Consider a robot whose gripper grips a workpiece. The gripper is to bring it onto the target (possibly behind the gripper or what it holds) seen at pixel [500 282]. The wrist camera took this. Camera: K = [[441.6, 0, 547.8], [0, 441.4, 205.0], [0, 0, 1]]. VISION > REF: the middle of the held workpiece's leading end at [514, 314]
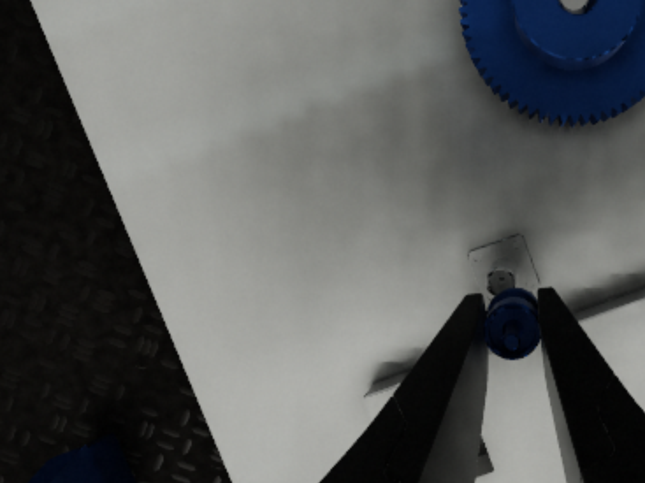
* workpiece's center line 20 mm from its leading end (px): [511, 338]
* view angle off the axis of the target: 14 deg
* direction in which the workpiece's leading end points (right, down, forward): [-0.05, -0.03, 1.00]
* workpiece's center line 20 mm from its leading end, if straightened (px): [511, 342]
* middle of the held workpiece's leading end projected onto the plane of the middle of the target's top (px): [514, 313]
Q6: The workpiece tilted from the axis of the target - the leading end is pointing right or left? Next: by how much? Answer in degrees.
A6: 0 deg
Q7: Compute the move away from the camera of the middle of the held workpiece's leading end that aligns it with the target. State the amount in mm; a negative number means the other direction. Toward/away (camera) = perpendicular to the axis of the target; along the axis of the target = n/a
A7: -7.6
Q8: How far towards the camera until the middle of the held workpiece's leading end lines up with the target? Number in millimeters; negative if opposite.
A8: 7.6
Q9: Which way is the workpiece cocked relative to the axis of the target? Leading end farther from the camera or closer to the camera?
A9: farther
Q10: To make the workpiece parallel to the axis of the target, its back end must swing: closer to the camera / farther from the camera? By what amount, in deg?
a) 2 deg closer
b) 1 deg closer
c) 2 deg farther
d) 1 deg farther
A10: c
